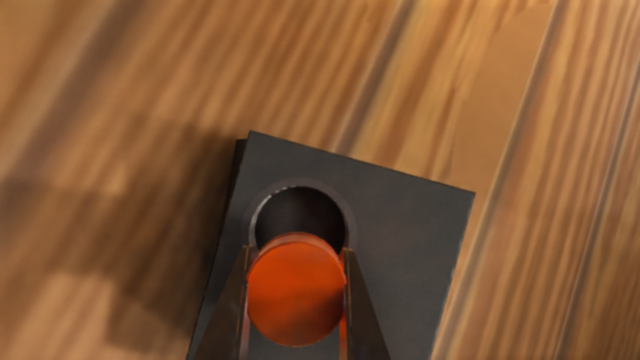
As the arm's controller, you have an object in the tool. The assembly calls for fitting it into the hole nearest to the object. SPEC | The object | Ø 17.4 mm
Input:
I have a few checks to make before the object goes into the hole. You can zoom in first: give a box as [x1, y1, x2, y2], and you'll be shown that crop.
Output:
[190, 60, 490, 360]
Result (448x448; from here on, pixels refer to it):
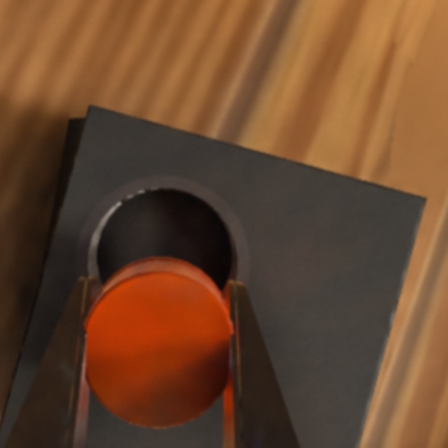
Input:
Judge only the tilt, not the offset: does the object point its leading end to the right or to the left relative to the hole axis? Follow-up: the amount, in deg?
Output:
Left, 1°
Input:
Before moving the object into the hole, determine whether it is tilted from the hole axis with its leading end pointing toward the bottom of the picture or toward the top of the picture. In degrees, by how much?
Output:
Down, 1°
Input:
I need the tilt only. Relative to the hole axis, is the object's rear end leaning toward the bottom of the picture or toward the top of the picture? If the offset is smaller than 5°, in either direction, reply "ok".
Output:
ok
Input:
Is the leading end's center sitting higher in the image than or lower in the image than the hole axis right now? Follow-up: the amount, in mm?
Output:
Lower, 7.6 mm
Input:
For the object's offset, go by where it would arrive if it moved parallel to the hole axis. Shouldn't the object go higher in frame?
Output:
Yes
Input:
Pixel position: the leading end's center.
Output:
[159, 325]
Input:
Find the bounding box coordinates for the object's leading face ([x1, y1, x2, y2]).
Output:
[91, 257, 228, 394]
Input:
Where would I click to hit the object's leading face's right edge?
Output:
[228, 325]
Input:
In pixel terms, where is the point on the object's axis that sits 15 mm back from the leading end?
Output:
[158, 339]
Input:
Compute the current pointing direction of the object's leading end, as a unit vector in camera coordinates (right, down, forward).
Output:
[-0.03, 0.04, 1.00]
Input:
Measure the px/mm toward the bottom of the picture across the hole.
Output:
7.6
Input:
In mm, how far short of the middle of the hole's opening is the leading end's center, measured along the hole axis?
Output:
Can't tell exactly when looking along the axis: about 0 to 8 mm. A side view would settle it.
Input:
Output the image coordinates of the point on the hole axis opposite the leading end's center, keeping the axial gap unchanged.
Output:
[162, 265]
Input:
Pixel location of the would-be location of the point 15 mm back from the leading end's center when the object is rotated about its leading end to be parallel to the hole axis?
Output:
[157, 343]
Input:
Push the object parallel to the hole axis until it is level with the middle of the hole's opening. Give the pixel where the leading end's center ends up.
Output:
[160, 320]
